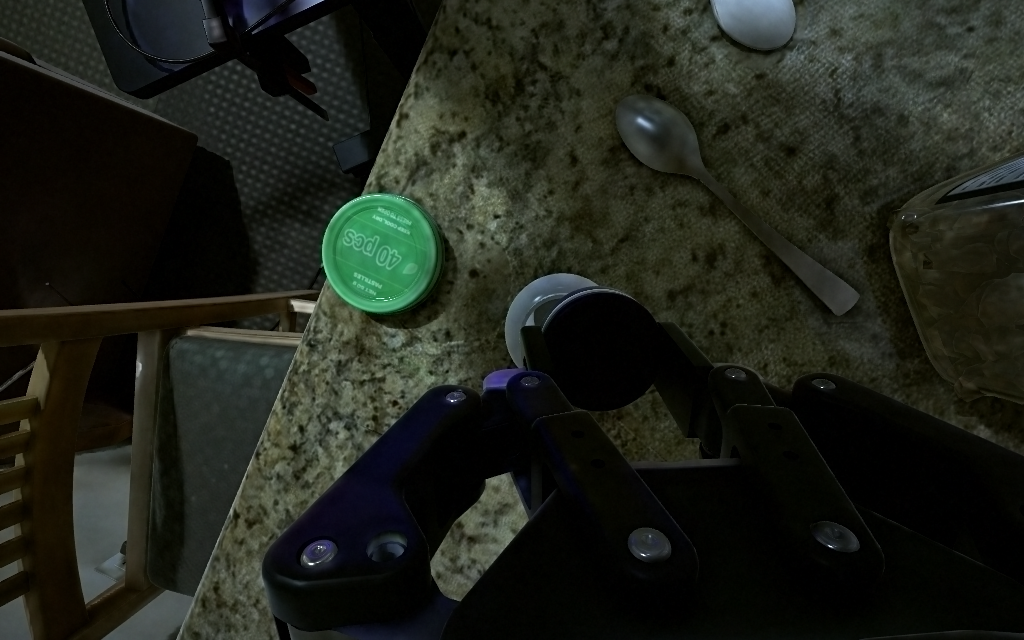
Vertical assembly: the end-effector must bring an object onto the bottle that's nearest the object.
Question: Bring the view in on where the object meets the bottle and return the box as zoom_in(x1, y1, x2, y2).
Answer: zoom_in(450, 210, 710, 470)
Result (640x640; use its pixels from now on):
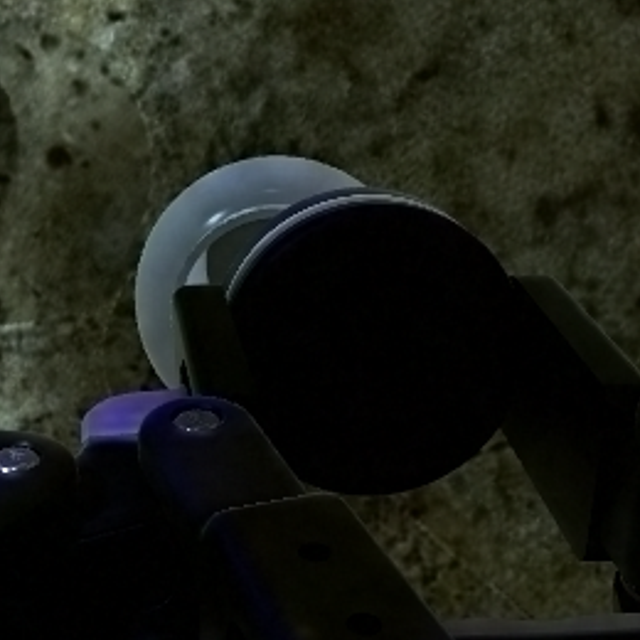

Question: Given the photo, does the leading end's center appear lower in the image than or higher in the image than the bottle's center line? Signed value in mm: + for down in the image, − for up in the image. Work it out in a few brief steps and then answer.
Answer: Leading end at (355, 327), bottle at (277, 315)
Gap along the axis ≈ 21.1 mm
Pushed straight on, it lands at (345, 309)
Its miss has a component of 6.5 px up in the image
Scale that way ≈ 6.27 px/mm
Offset = 6.5 / 6.27 = 1.0 mm
Answer: -1.0

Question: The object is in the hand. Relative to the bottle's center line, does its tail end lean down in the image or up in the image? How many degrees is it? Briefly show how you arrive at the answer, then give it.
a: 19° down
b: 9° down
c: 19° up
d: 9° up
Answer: Leading end at (355, 327)
10 mm back along its center line: (370, 348)
If it were straight, that would be at (361, 337)
The difference has a component of 11.1 px down in the image
At about 7.48 px/mm, that's 11.1 / 7.48 = 1.5 mm
Its tail end leans asin(1.5 / 10) = 9° that way, so its leading end points up in the image
Answer: b

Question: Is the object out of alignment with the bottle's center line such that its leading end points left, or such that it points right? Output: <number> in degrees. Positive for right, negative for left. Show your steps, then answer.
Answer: Leading end at (355, 327)
10 mm back along its center line: (370, 348)
If it were straight, that would be at (361, 337)
The difference has a component of 9.2 px right
At about 7.64 px/mm, that's 9.2 / 7.64 = 1.2 mm
Its tail end leans asin(1.2 / 10) = 7° that way, so its leading end points left
Answer: -7
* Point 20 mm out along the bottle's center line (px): (279, 332)
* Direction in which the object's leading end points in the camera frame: [-0.03, -0.23, 0.97]
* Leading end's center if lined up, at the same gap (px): (279, 333)
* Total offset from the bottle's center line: 10.6 mm
